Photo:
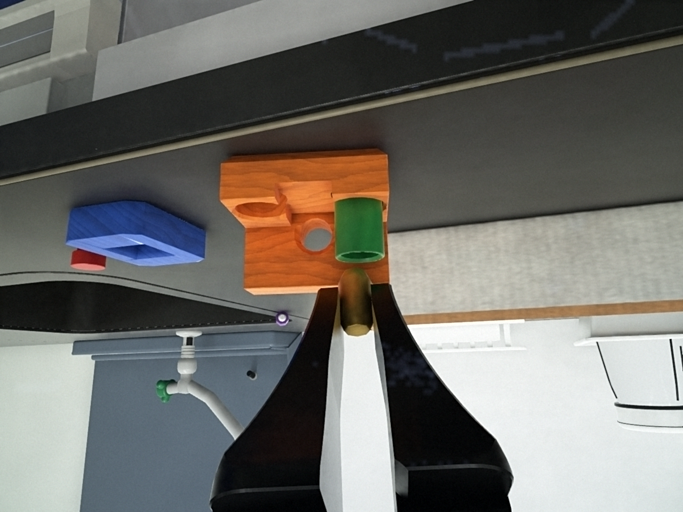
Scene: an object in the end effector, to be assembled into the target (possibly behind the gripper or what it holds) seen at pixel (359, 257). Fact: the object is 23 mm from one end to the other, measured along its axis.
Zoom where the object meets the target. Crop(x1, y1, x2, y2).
crop(300, 220, 420, 340)
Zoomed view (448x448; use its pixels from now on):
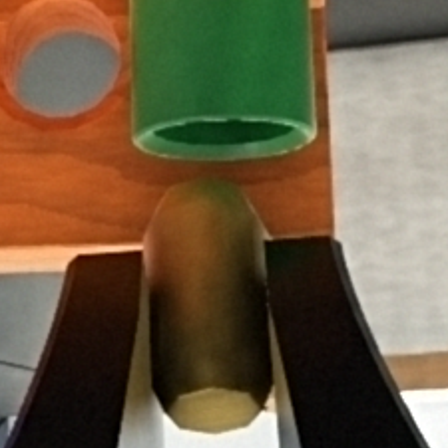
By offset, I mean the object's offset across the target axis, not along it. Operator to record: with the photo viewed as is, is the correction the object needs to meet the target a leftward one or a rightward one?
Rightward
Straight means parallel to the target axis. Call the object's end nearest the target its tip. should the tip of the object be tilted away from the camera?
no
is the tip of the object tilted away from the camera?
yes
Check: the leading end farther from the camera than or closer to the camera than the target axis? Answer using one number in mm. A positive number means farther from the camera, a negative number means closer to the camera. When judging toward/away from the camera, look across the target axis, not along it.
-2
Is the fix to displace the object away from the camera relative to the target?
Yes
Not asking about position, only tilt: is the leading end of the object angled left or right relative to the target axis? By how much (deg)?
1° left
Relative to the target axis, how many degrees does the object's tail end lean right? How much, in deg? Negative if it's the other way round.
1
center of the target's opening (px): x=224, y=140
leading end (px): x=203, y=201
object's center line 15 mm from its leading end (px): x=210, y=335
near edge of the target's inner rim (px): x=224, y=121
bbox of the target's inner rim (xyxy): [146, 121, 300, 157]
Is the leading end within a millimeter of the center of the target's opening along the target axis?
no
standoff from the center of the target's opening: 6 mm
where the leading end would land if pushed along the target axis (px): x=201, y=137
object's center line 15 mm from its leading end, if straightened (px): x=208, y=357
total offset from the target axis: 3 mm
